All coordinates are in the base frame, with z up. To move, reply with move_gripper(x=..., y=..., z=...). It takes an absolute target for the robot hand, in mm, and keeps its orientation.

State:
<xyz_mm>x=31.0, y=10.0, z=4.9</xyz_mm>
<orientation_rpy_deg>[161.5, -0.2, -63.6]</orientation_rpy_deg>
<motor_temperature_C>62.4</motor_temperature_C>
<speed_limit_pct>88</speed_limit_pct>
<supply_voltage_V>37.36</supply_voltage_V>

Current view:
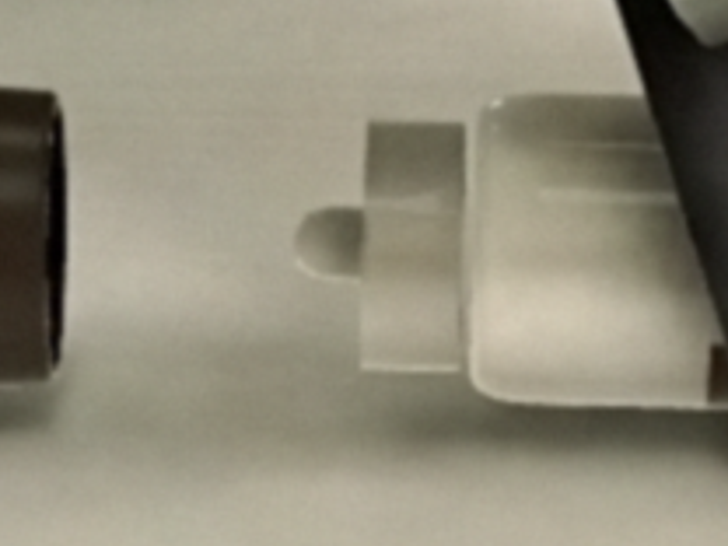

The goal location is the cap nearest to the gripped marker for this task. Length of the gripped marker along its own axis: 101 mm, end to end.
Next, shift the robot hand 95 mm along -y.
move_gripper(x=31.0, y=-85.0, z=4.9)
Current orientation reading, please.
[161.5, -0.2, -63.6]
